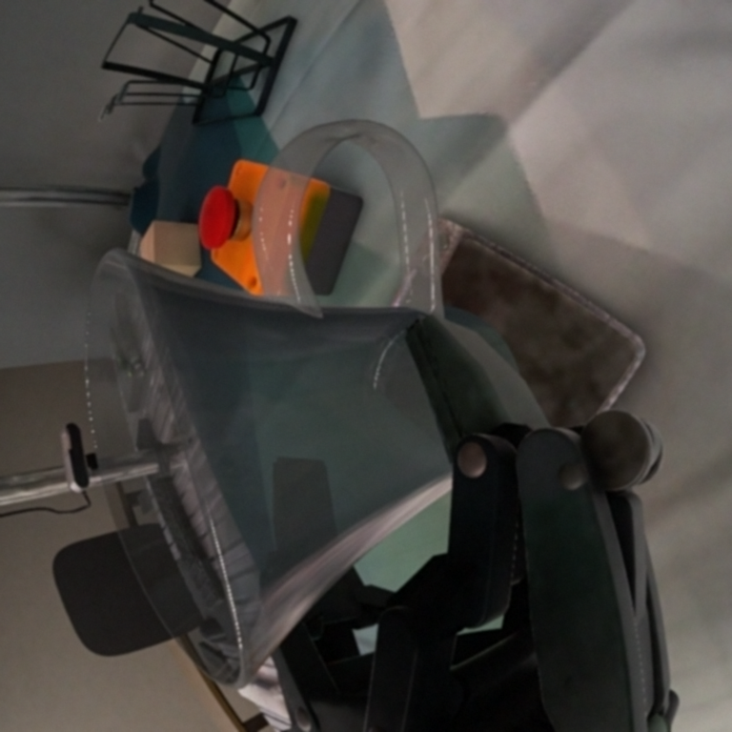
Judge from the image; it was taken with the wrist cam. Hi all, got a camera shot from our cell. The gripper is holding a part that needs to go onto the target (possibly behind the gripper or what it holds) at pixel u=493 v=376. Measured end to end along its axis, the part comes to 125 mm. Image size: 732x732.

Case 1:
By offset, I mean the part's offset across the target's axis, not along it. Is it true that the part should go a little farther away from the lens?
No

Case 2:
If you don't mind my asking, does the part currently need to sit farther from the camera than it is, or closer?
closer

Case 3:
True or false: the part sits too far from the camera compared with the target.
True
